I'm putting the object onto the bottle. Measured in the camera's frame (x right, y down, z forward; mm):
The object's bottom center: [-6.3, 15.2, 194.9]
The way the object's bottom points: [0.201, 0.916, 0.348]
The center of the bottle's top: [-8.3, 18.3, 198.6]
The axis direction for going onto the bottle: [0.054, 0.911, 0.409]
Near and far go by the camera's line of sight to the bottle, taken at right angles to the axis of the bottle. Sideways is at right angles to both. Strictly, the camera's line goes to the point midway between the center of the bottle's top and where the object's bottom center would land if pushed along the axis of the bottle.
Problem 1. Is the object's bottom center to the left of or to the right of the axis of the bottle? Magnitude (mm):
Right, 2.1 mm
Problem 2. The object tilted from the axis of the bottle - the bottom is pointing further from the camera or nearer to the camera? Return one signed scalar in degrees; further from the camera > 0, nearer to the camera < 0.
-3.9
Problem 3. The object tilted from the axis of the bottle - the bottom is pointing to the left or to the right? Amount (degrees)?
Right, 8.2°
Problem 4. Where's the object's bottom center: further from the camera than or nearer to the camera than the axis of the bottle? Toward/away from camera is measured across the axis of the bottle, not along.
Nearer
